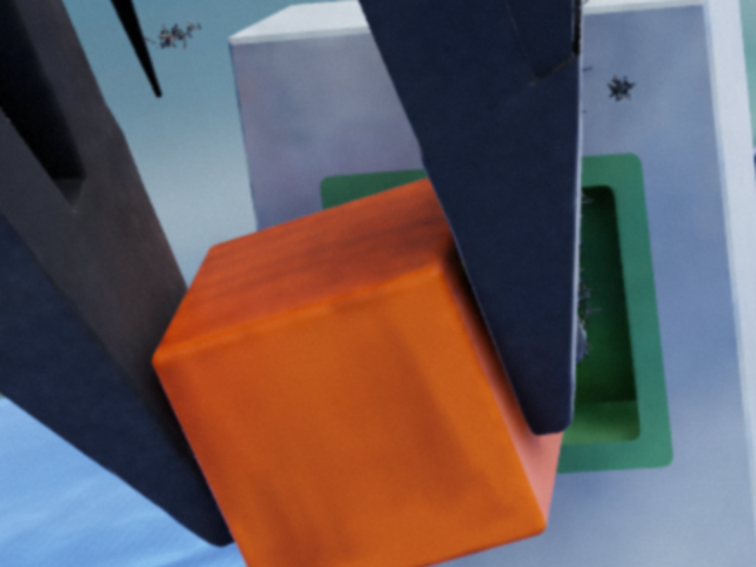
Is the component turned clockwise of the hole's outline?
No.

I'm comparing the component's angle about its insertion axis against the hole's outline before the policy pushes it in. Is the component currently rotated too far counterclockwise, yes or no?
Yes.

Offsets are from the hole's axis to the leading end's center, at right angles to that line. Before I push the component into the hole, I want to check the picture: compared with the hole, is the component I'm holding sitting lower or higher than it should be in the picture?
higher

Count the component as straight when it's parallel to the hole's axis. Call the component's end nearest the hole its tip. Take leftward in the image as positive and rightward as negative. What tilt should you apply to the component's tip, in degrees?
-5°

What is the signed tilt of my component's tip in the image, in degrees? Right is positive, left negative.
-5°

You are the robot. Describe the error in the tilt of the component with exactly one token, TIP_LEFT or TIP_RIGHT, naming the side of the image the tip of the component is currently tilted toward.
TIP_LEFT

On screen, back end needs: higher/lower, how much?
Higher, 9°

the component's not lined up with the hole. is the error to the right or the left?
to the left

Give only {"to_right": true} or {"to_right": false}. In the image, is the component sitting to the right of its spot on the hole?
{"to_right": false}

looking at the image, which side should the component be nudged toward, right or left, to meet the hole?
right
